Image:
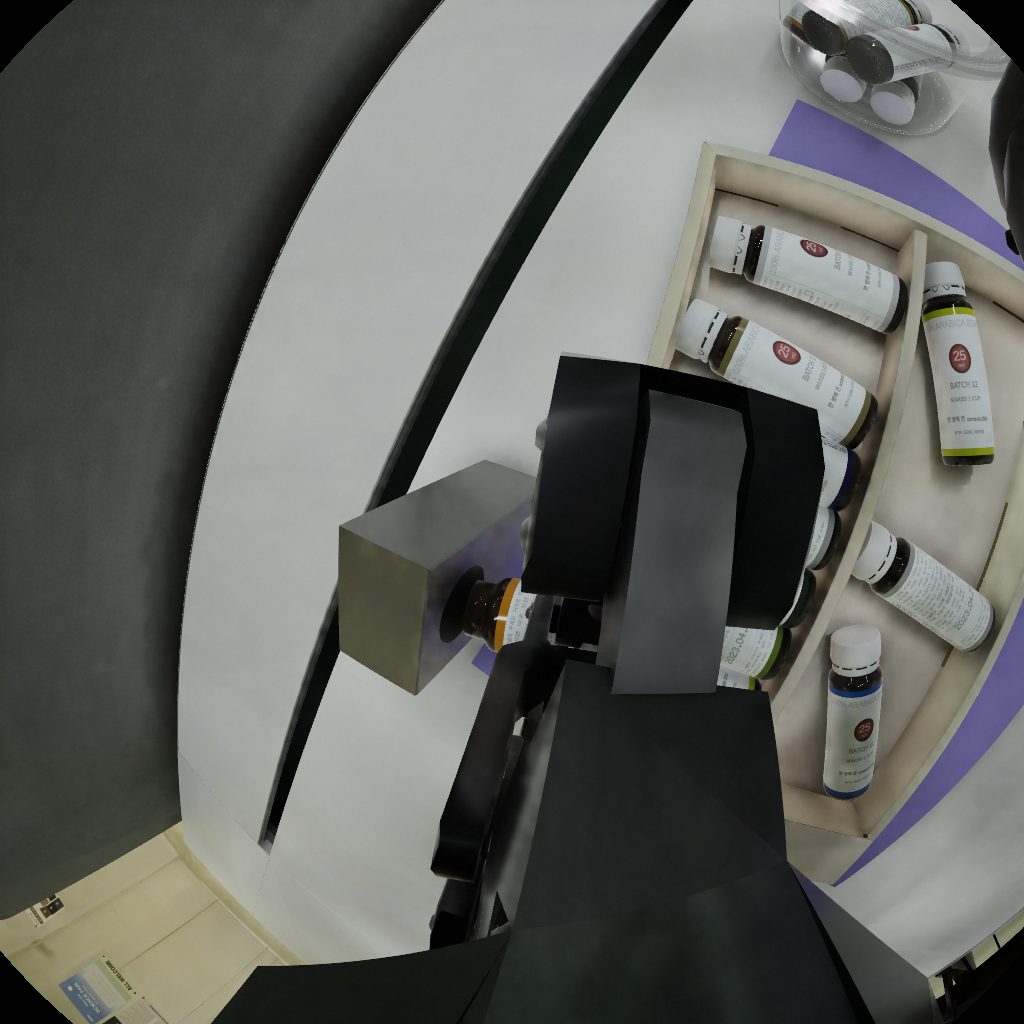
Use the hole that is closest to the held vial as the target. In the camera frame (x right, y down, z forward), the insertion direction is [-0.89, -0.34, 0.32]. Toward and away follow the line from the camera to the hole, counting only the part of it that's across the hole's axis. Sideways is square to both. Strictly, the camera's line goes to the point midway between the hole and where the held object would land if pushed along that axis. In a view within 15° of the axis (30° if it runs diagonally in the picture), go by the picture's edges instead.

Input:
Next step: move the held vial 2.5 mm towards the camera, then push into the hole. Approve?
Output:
No. Swing the held vial's tail end 11° down in the image and 3° towards the camera, pivoting on its leading end. Then make that move, and slide it straight in.
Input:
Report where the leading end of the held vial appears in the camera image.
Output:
(473, 607)
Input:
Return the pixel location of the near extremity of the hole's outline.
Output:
(448, 597)
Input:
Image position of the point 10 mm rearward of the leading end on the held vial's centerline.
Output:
(503, 614)
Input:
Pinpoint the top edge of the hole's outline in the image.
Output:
(480, 566)
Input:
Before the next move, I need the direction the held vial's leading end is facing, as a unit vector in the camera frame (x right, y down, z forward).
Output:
[-0.96, -0.17, 0.22]
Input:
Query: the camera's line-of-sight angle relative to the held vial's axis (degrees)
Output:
75
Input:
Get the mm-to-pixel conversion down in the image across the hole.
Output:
3.2
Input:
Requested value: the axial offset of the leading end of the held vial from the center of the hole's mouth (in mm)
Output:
2.8
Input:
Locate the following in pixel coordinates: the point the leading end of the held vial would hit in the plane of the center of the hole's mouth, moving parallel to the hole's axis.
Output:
(465, 604)
